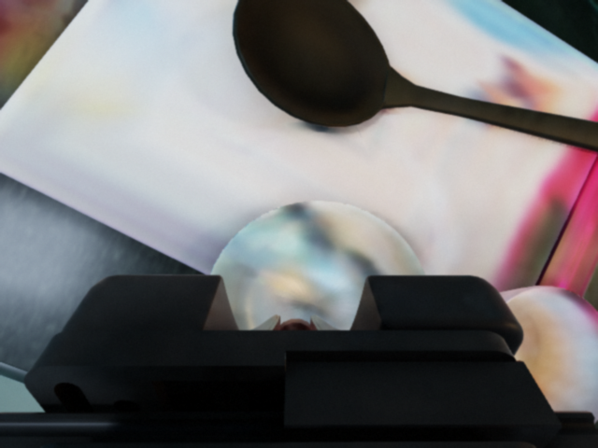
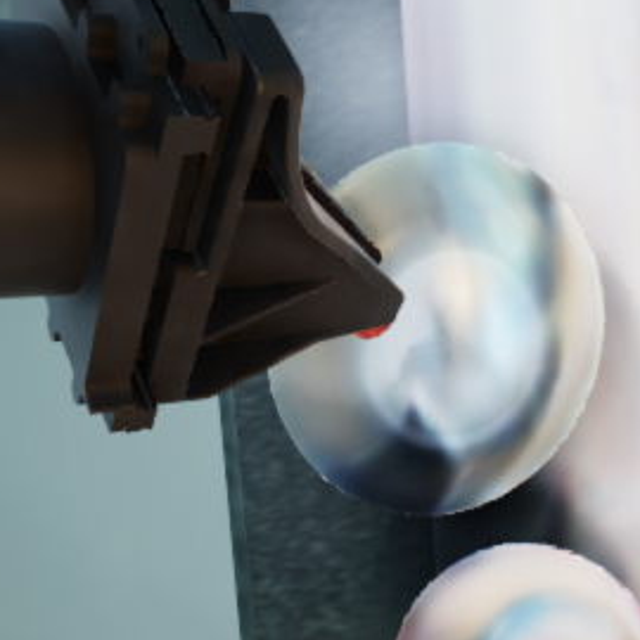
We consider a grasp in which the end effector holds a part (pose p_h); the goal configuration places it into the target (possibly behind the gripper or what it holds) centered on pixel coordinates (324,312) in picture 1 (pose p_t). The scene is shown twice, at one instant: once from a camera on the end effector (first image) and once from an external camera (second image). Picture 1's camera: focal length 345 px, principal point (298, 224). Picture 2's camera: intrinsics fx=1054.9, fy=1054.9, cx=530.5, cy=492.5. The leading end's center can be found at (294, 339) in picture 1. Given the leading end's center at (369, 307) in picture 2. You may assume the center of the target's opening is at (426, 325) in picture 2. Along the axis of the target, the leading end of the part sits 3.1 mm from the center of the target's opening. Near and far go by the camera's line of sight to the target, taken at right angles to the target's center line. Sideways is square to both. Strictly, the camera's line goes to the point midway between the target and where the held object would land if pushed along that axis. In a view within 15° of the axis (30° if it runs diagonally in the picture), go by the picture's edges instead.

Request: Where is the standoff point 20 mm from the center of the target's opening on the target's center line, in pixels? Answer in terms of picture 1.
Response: (334, 321)

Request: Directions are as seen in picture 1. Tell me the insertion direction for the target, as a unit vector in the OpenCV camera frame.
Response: [-0.15, 0.05, 0.99]

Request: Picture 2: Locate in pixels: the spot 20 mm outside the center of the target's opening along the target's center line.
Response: (400, 308)

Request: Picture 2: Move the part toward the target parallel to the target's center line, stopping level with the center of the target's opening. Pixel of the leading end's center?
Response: (373, 310)

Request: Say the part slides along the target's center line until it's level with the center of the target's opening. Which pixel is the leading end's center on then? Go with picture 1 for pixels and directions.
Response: (294, 338)

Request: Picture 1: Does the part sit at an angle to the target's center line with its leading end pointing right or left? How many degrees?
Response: 1° right

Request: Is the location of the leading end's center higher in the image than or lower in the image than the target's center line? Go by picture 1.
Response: Lower

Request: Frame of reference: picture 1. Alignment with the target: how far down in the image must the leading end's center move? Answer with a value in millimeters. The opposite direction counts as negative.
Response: -12.0

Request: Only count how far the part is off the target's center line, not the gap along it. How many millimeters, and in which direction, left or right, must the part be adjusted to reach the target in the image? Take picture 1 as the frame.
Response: 15.1 mm, right

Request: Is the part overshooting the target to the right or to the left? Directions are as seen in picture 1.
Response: left

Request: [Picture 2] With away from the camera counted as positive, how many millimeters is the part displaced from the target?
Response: 18.7 mm

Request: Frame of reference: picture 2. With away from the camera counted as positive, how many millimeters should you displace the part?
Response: -18.7 mm
